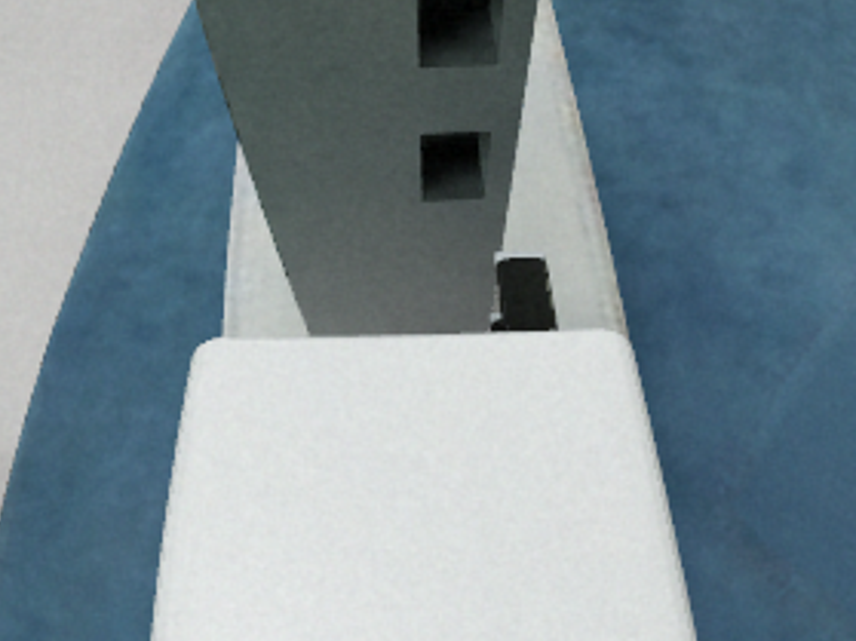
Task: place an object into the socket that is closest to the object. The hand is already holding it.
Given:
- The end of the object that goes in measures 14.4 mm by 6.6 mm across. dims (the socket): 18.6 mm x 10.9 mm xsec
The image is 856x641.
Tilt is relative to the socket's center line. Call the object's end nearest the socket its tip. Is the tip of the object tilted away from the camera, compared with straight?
Yes
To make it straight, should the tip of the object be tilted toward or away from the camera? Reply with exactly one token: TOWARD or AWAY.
TOWARD
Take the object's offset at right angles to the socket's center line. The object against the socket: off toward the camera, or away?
toward the camera
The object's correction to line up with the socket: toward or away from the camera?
Away
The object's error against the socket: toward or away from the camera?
Toward
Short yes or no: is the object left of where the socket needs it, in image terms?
No
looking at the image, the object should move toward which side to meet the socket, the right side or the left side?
the left side
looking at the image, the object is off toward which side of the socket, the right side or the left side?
the right side
